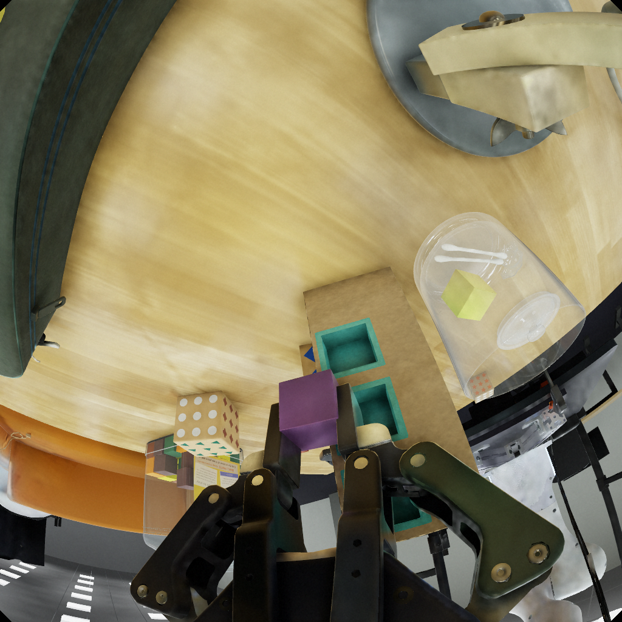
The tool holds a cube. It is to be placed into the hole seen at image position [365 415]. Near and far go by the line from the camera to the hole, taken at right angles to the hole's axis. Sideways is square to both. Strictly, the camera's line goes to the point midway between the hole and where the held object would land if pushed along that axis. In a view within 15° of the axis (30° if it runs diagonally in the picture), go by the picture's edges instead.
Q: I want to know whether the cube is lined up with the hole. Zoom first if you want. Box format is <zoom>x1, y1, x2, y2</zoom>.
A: <zoom>180, 320, 450, 590</zoom>
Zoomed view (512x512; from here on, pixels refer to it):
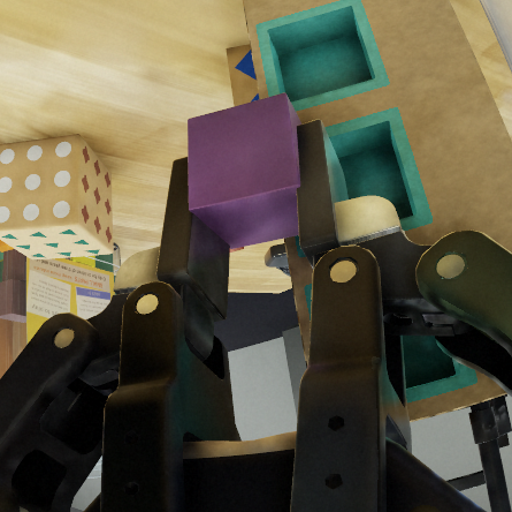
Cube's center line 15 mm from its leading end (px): [254, 170]
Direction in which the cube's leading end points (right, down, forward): [0.34, 0.70, 0.63]
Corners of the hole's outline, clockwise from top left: [290, 147], [389, 120], [417, 214], [309, 243]
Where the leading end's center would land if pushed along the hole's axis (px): [276, 200]
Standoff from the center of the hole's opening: 3.4 mm
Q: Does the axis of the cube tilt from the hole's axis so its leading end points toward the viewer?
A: Yes
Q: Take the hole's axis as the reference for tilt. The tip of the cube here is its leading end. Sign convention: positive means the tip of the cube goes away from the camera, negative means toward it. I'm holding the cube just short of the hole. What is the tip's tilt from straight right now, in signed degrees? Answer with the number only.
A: -7
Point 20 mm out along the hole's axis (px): [341, 150]
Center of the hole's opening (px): [351, 180]
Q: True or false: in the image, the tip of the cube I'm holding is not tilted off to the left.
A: True
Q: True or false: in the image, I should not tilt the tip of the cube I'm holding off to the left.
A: False
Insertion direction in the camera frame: [0.27, 0.64, 0.72]
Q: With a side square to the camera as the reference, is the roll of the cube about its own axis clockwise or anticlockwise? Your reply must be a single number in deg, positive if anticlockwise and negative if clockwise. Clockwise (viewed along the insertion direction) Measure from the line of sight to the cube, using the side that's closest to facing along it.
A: -26
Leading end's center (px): [273, 196]
